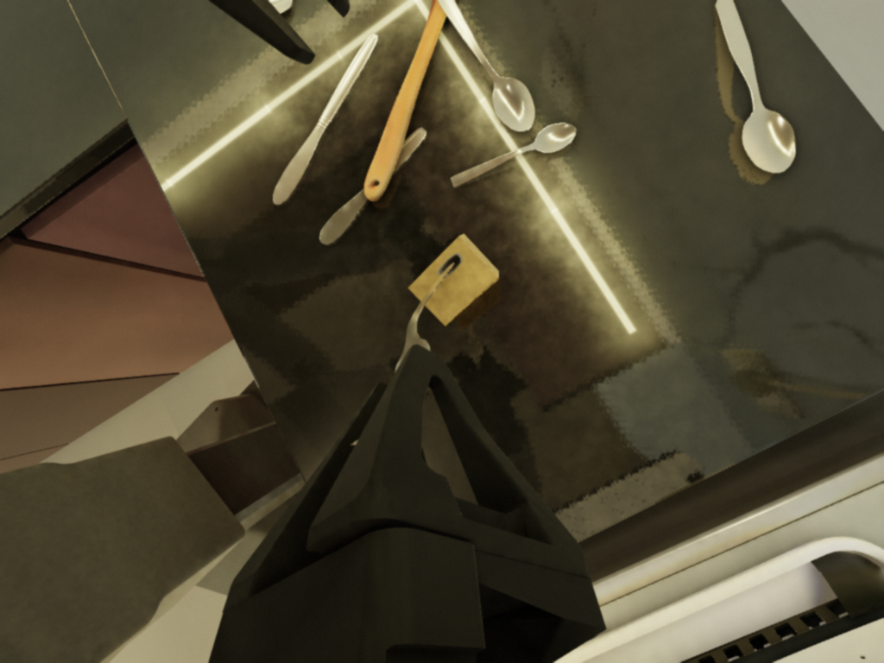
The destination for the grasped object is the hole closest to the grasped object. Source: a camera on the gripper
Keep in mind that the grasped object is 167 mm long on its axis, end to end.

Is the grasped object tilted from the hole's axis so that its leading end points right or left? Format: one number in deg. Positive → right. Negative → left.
+2
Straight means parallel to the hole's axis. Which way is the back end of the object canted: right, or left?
It's canted left.
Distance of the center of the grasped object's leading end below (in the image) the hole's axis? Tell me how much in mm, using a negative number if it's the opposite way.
0
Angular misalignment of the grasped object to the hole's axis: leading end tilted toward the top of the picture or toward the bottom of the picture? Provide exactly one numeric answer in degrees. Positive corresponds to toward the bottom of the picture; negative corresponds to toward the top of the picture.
-9
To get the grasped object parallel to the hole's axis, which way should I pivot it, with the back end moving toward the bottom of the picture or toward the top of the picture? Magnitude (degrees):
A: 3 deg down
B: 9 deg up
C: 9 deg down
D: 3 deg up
B
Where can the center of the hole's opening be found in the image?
(450, 265)
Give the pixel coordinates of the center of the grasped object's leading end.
(449, 266)
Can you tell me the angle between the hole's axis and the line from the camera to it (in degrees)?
11
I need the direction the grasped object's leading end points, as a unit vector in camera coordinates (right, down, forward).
[0.18, -0.45, 0.87]
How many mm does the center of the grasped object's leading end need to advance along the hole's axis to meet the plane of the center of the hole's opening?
Unclear from nearly end-on: about 0 to 10 mm. A look from the side would help.
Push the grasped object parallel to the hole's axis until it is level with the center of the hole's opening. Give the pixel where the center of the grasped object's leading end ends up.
(450, 266)
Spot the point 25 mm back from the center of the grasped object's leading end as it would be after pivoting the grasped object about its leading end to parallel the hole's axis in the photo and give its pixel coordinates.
(444, 271)
